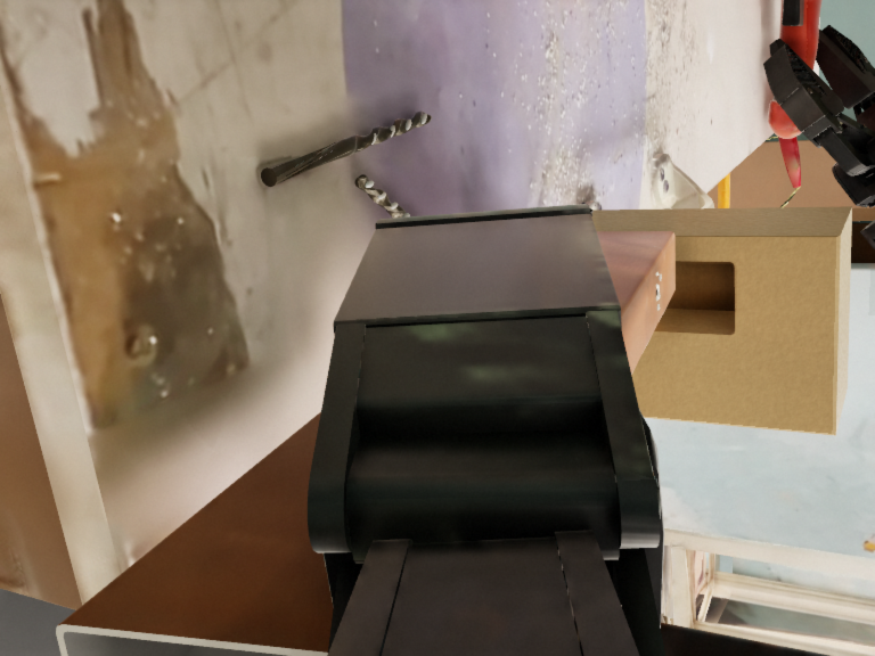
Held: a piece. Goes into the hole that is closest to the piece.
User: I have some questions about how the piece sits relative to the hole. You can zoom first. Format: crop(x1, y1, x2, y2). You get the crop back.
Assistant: crop(490, 110, 840, 460)
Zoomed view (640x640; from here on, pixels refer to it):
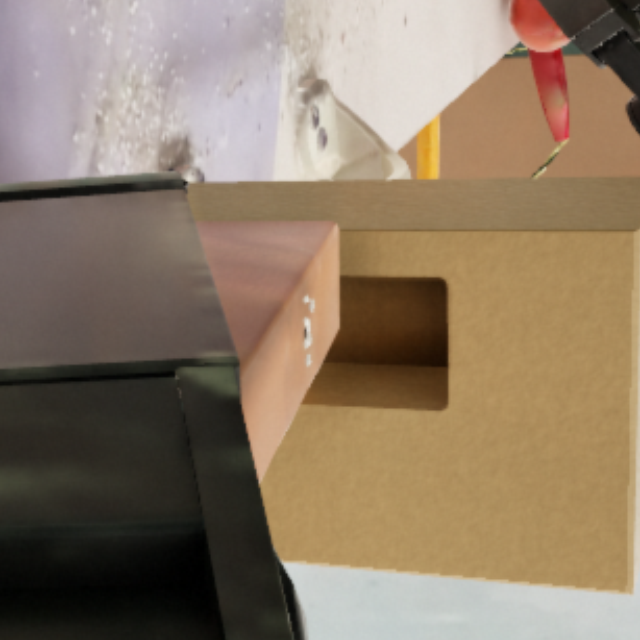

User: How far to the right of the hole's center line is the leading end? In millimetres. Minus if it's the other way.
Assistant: -13.4

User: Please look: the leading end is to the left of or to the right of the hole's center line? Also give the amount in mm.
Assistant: Left, 13.4 mm

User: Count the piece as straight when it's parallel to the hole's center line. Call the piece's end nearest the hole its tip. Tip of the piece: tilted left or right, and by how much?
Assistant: Left by 5.7°

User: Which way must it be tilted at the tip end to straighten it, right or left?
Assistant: right

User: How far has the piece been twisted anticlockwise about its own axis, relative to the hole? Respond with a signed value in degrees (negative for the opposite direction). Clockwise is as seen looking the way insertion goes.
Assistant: -1.2

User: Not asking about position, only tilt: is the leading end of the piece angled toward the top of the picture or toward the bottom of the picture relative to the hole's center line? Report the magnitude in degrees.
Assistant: Down, 1.3 degrees

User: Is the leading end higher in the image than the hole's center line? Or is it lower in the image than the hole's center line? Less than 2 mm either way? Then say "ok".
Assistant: Higher

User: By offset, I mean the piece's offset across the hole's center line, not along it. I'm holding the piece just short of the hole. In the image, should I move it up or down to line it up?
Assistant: down
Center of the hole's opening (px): (312, 341)
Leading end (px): (213, 277)
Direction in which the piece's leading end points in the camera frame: [0.37, -0.31, 0.88]
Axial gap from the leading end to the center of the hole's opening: 15.6 mm
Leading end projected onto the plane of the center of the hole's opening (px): (241, 253)
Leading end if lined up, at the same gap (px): (287, 368)
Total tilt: 5.9 degrees
